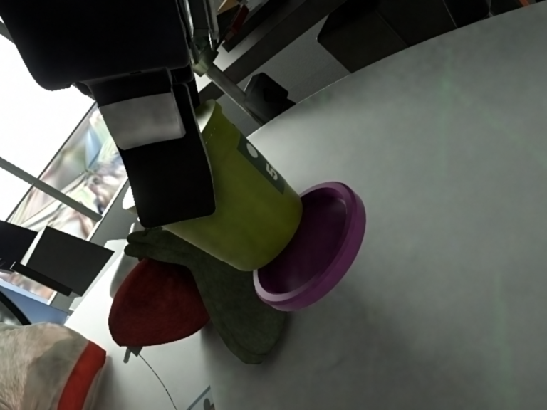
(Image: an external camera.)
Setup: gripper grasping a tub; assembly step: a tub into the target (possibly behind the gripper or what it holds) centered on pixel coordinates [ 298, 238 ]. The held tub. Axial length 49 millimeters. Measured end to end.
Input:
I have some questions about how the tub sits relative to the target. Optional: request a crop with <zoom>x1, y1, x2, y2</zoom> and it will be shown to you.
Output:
<zoom>160, 160, 390, 390</zoom>
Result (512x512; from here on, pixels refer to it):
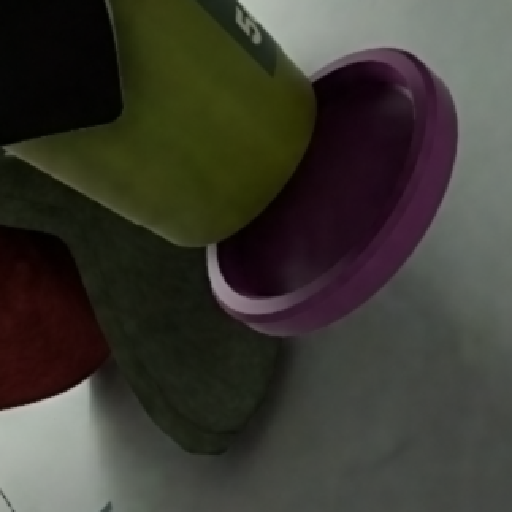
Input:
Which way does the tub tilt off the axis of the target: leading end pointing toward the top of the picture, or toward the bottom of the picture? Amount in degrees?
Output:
Down, 3 deg
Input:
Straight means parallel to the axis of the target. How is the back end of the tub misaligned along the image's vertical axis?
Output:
Tilted up
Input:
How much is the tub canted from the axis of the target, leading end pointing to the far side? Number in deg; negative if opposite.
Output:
0
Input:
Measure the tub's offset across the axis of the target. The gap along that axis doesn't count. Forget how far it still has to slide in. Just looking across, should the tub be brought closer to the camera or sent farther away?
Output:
closer
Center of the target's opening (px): [308, 173]
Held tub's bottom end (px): [240, 159]
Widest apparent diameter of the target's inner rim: 269 px
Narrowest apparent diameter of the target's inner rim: 139 px
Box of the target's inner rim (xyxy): [218, 64, 411, 296]
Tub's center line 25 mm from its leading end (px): [134, 73]
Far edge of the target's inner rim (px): [257, 139]
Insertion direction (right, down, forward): [0.72, 0.54, 0.43]
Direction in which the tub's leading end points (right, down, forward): [0.68, 0.59, 0.43]
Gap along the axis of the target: 2 mm
